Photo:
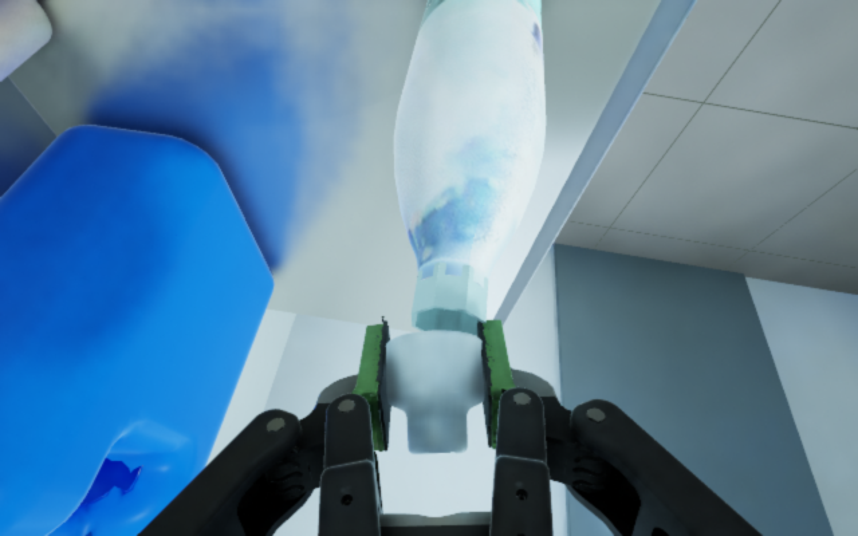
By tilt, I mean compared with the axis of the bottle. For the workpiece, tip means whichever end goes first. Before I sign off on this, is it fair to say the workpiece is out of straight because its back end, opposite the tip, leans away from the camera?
Yes
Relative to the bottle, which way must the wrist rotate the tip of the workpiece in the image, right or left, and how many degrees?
Right, 9 degrees
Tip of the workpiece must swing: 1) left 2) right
2
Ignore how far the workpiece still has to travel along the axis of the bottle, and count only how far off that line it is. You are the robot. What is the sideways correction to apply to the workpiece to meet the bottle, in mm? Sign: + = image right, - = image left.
+4.0 mm
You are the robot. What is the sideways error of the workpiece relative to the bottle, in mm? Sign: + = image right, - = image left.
-4.0 mm
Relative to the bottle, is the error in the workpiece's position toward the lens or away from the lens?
Toward the lens
